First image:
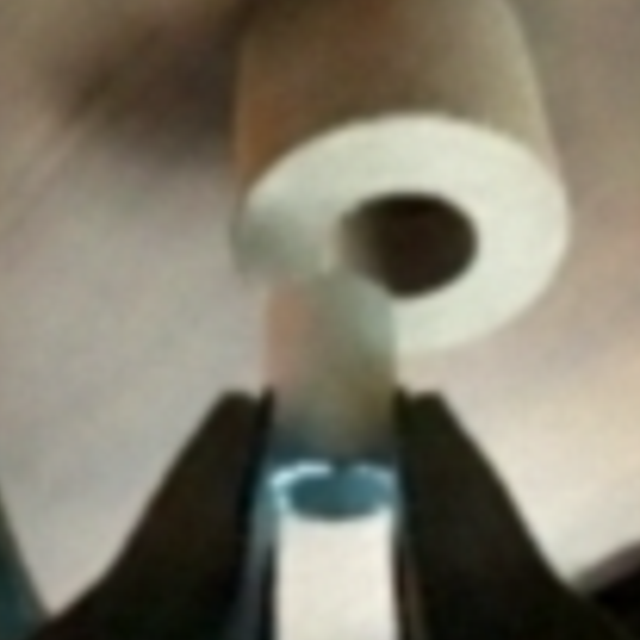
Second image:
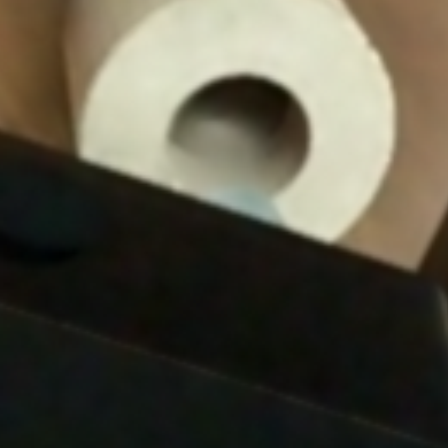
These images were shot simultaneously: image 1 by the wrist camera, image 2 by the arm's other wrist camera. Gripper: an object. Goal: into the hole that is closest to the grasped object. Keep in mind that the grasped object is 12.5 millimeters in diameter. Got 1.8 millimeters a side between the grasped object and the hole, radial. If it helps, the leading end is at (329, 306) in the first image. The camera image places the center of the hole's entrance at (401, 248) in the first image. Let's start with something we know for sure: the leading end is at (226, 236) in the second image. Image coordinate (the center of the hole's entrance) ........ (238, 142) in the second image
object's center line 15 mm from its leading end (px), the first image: (333, 441)
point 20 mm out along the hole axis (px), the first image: (417, 405)
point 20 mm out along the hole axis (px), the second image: (271, 231)
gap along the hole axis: 7.7 mm
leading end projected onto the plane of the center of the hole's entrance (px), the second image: (216, 203)
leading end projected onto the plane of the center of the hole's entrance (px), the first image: (327, 250)
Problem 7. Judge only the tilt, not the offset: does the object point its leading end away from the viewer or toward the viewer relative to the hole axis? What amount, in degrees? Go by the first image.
6.2° toward
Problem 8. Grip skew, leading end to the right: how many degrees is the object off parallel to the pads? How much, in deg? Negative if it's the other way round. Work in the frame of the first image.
-1.2
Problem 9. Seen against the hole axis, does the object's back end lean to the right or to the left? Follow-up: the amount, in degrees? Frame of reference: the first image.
0.6° left
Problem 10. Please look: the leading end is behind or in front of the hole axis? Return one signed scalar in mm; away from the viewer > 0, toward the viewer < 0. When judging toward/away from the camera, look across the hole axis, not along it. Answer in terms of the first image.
-0.5
